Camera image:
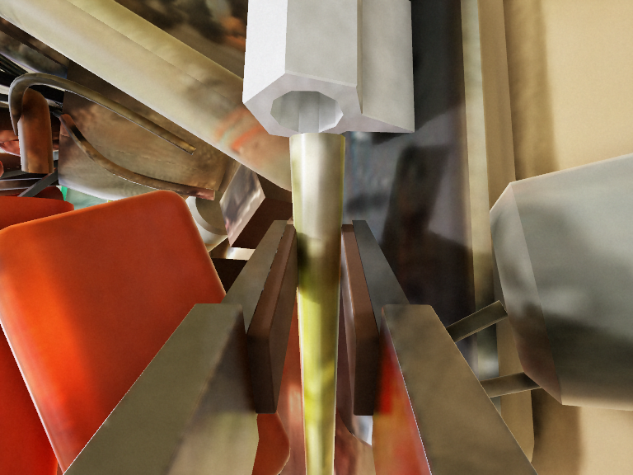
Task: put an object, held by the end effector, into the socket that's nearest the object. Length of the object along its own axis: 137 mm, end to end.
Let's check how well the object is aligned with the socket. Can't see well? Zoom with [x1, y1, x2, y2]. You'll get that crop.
[120, 0, 490, 370]
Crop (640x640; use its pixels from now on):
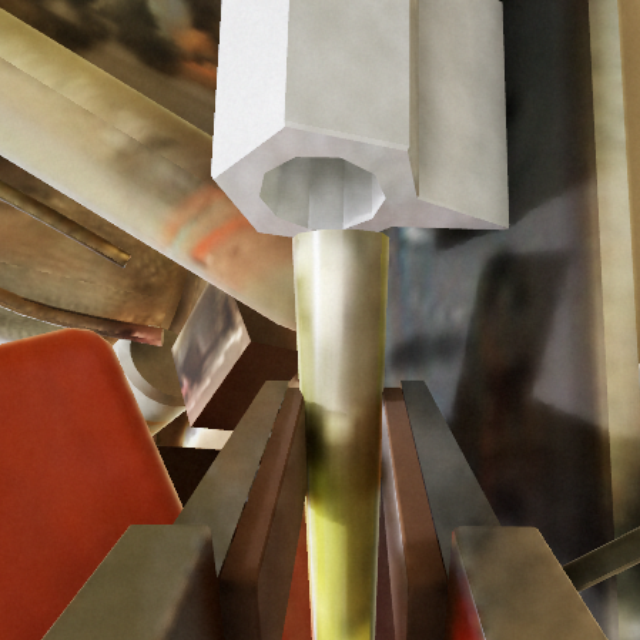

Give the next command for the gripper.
Tilt the object's back end 2° left and 18° closer to the camera, pivoting on its leading end. Shift the object 2.9 mm left and 2.4 mm farther from the camera. Then guide it straight in.

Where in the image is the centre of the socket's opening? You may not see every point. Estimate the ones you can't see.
(322, 197)

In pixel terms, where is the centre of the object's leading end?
(340, 238)

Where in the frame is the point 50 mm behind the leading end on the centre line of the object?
(342, 554)

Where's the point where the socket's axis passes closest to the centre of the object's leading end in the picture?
(320, 244)

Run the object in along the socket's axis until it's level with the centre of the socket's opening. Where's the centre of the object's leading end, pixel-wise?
(341, 189)
